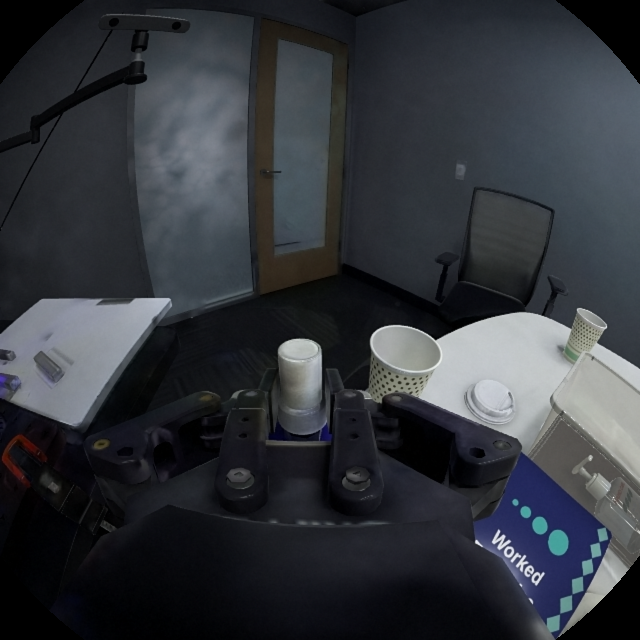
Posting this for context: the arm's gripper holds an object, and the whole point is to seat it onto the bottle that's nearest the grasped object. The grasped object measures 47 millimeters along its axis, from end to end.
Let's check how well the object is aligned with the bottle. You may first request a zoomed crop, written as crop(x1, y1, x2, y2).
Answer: crop(220, 290, 370, 440)
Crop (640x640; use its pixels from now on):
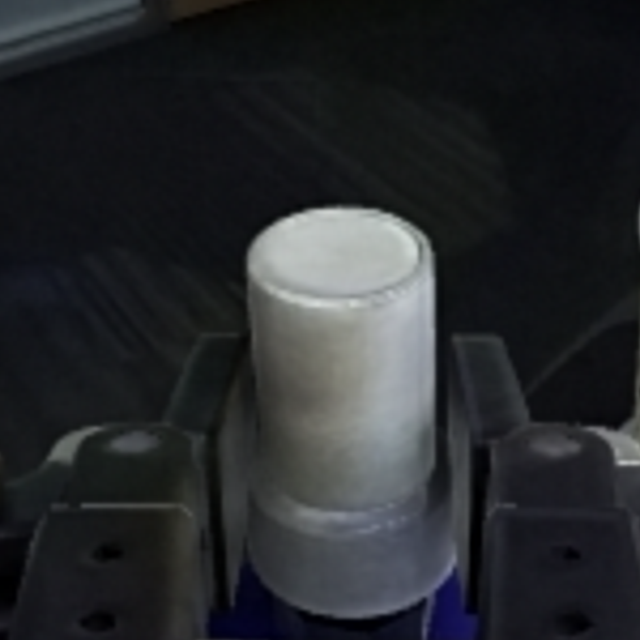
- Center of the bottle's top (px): (354,567)
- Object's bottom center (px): (353,541)
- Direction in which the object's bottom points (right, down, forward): [0.00, 0.90, 0.43]
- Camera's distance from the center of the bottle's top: 16.7 cm
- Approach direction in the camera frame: [-0.04, 0.86, 0.51]
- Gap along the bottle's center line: 5.6 mm
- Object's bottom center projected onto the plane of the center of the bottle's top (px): (354,565)
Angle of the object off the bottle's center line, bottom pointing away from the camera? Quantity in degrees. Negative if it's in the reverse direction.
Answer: -5.2
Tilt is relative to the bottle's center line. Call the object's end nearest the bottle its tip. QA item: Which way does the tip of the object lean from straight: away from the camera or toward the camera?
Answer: The tip leans 5.2° toward the camera.
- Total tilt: 5.5°
